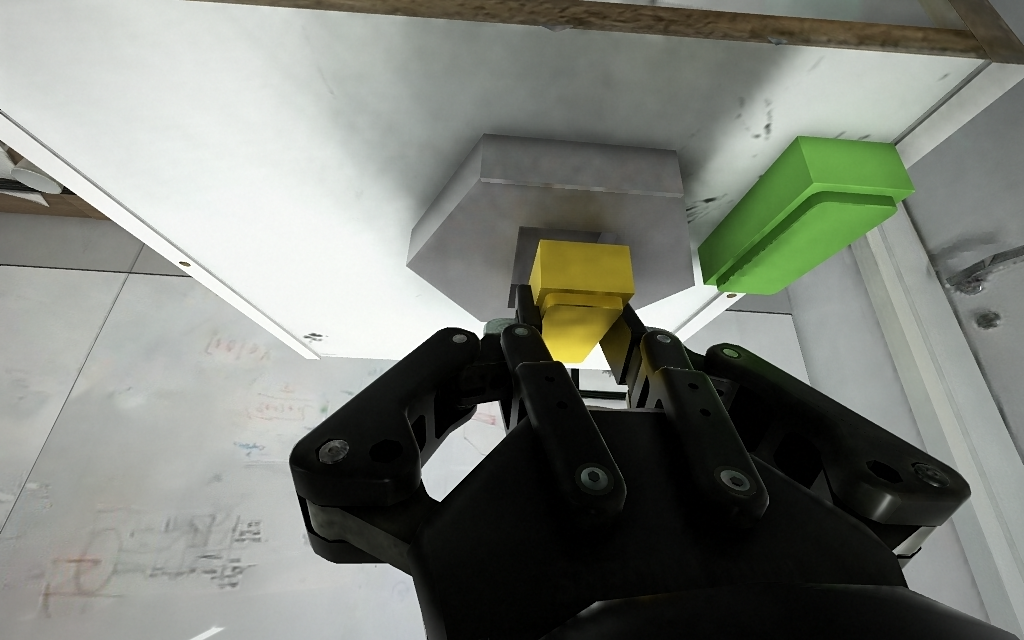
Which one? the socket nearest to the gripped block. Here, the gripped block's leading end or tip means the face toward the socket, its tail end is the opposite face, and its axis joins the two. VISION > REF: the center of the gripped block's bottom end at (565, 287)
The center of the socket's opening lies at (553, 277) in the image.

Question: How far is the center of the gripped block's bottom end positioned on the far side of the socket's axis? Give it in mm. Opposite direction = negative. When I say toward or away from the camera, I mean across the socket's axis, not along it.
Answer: -3.3
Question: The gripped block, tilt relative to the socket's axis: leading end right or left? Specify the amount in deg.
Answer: Left, 1 degree
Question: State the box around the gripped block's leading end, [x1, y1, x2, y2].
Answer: [519, 239, 629, 320]
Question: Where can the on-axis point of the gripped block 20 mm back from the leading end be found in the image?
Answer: (567, 330)
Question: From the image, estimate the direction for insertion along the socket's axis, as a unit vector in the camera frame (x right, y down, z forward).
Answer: [0.03, -0.91, 0.40]
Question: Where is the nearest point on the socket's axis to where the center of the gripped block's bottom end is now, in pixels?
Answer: (553, 291)
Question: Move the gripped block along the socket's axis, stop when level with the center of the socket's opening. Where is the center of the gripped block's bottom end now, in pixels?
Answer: (565, 272)
